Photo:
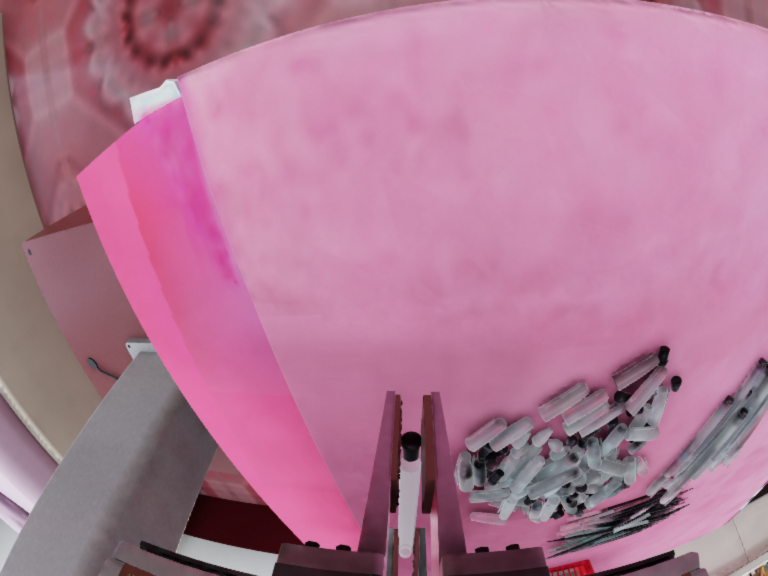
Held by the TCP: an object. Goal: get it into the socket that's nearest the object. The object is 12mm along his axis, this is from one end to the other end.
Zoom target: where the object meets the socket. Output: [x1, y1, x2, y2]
[350, 410, 450, 510]
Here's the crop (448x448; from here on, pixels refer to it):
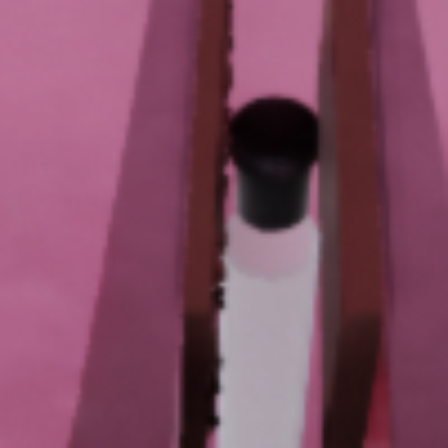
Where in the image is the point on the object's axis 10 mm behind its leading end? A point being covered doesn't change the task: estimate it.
(274, 137)
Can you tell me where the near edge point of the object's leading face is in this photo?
(271, 232)
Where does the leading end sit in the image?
(272, 204)
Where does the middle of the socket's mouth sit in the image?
(270, 240)
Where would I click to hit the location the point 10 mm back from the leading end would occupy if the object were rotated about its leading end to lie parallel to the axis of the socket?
(275, 142)
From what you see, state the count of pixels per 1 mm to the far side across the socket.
8.3
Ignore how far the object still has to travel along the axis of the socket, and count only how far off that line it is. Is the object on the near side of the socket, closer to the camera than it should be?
No
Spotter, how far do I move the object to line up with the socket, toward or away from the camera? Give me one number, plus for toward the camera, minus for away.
+2.5 mm
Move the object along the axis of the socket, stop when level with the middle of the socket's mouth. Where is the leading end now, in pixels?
(271, 219)
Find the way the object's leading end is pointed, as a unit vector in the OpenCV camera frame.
[0.03, 0.91, 0.42]
